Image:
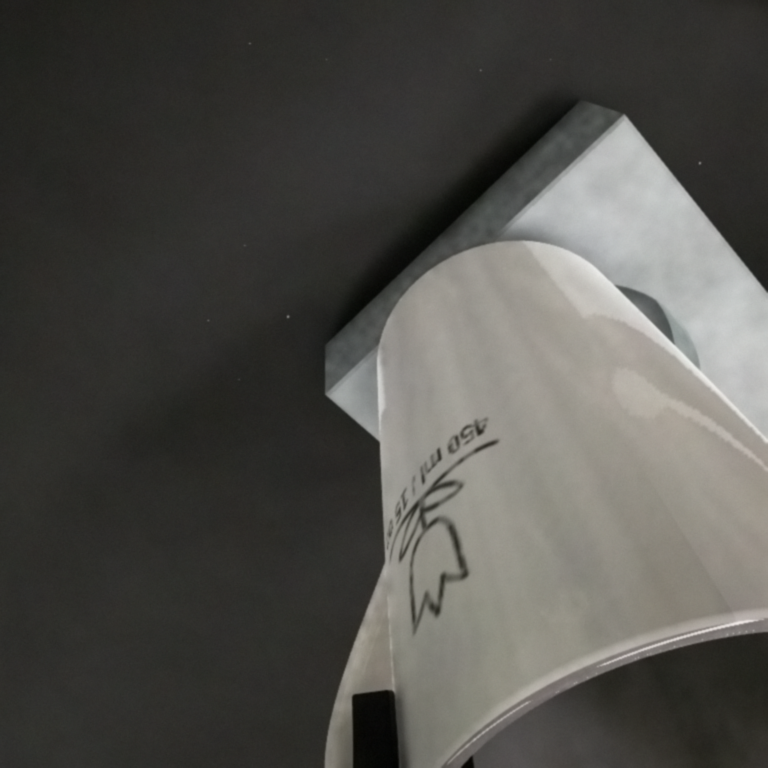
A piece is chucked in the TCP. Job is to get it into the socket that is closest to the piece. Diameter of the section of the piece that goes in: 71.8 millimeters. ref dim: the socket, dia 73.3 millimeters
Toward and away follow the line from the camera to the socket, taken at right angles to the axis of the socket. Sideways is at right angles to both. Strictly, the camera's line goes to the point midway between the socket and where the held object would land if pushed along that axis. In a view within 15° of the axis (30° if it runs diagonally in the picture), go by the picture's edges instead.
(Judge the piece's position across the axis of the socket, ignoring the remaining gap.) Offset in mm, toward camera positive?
29.6 mm
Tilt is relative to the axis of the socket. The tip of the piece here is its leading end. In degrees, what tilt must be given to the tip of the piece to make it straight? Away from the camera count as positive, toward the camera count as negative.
+9°
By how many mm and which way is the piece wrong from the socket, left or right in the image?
12.1 mm left
